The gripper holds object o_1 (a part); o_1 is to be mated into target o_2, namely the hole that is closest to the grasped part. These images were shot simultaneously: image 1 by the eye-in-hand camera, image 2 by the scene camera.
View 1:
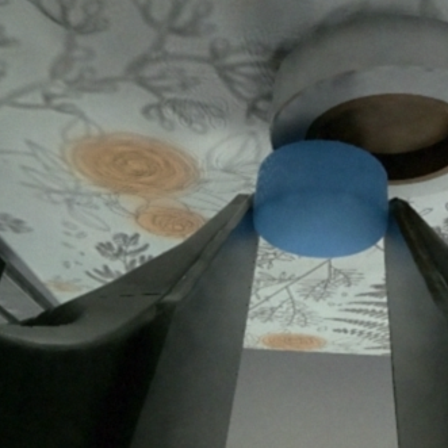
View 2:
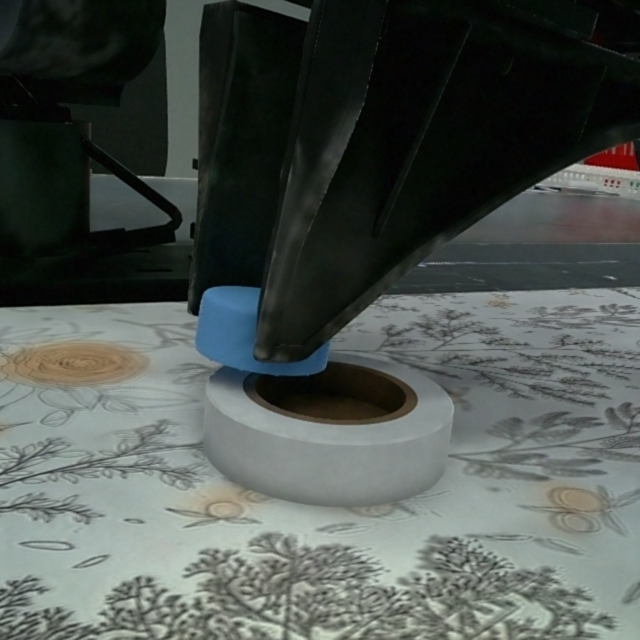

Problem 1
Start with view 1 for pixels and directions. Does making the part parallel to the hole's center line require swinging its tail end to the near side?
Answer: No
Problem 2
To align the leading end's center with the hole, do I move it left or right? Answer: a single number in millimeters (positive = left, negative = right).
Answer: -17
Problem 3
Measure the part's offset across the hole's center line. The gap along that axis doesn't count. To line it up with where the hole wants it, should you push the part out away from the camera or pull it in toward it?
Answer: Pull in
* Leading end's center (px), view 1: [322, 179]
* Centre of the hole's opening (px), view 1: [390, 144]
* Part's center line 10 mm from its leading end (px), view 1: [320, 213]
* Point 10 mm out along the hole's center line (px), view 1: [392, 181]
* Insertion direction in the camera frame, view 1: [0.03, -0.83, 0.56]
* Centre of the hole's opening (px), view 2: [330, 389]
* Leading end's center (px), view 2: [260, 355]
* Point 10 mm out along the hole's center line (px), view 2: [334, 349]
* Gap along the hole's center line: 4 mm
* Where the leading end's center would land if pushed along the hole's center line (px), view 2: [259, 371]
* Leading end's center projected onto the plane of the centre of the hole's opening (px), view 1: [322, 165]
